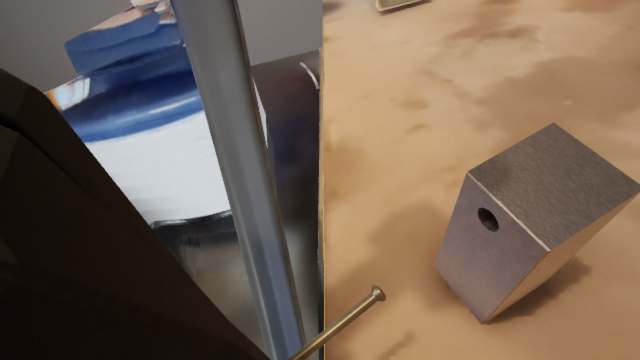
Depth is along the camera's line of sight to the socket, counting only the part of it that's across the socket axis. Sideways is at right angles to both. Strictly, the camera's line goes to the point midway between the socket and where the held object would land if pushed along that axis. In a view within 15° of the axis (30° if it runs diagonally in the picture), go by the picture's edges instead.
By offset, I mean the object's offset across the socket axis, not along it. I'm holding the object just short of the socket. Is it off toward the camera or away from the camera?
It's off away from the camera.
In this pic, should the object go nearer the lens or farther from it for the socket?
Nearer
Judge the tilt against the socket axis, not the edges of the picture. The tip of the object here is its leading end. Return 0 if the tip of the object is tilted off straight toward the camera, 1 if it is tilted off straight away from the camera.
0
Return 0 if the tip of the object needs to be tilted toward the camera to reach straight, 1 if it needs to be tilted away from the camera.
1
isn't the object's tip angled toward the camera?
yes
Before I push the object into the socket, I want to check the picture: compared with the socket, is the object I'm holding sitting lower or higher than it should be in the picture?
lower
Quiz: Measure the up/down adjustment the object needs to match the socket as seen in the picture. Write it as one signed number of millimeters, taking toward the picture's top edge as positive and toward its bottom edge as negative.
+1.2 mm
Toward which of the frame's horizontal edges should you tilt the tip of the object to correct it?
Toward the bottom edge
